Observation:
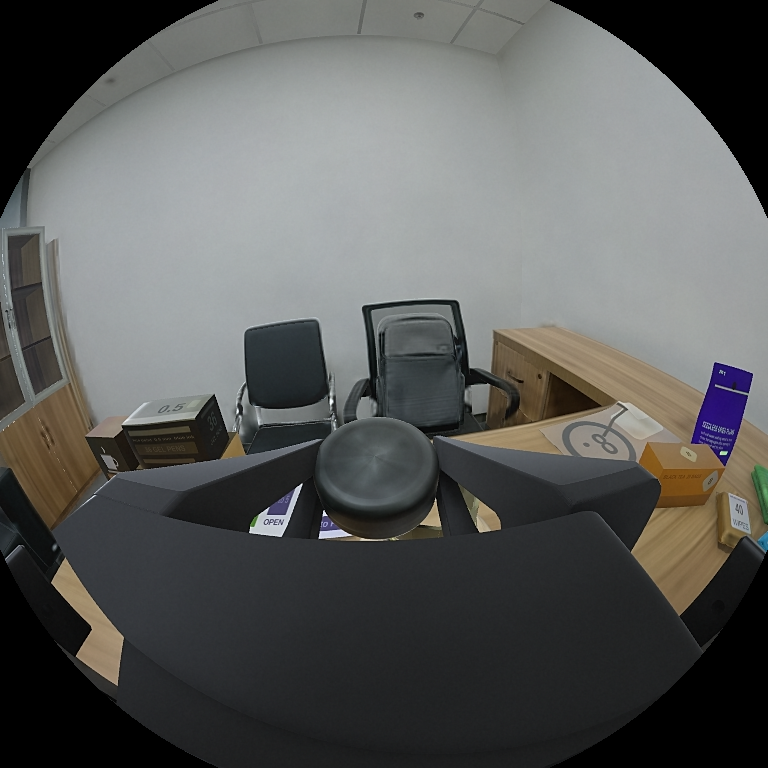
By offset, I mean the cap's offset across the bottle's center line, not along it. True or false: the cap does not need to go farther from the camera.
False
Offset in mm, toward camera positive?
2.5 mm
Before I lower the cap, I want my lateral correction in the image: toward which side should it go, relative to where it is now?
The right.
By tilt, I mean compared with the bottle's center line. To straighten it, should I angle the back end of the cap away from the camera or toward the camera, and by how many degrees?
Away from the camera, 13 degrees
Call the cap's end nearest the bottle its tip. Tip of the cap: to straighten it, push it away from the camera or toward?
Toward
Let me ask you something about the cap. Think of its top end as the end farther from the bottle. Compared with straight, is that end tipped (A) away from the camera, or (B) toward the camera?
B
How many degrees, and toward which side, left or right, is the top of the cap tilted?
2 degrees, right
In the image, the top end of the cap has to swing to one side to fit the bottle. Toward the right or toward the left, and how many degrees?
Toward the left, 2°
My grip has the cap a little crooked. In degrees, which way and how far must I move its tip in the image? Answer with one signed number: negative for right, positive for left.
-2°
